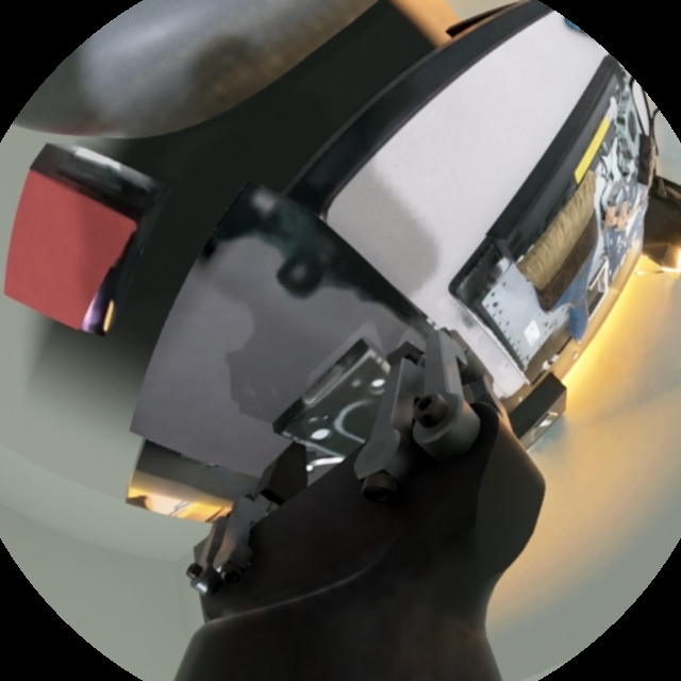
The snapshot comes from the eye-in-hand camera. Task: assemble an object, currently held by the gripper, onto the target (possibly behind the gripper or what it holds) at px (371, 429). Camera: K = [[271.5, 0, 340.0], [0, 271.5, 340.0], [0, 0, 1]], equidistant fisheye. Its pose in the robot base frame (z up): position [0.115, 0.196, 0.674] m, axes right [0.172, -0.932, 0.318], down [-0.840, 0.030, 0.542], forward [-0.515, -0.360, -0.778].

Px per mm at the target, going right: 1.3
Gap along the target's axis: 6.5 mm
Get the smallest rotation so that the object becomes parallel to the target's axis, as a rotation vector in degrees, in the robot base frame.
[0, -5, 0]
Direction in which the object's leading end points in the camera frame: [-0.33, -0.46, 0.83]
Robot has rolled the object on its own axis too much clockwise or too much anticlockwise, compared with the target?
clockwise
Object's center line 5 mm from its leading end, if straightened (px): (365, 420)
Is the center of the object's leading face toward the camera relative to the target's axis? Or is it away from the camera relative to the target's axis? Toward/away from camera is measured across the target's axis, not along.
Toward
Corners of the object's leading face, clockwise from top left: (272, 422), (361, 337), (430, 405), (362, 463)
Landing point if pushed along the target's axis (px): (358, 408)
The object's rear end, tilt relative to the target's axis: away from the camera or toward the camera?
Toward
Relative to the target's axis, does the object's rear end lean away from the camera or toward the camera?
Toward
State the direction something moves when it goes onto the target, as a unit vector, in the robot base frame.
[0.00, 0.00, -1.00]
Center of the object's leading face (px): (362, 415)
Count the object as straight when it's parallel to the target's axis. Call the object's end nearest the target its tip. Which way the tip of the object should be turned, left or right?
It should be turned to the right.
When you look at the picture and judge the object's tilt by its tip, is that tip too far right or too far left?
The tip is too far left.
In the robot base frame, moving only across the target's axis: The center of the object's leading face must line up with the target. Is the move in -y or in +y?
-y
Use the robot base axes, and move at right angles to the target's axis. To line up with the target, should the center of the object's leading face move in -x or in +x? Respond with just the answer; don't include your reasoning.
-x
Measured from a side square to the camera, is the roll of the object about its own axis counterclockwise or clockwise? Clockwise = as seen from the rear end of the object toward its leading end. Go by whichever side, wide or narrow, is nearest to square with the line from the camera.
Counterclockwise
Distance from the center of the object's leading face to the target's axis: 31.5 mm
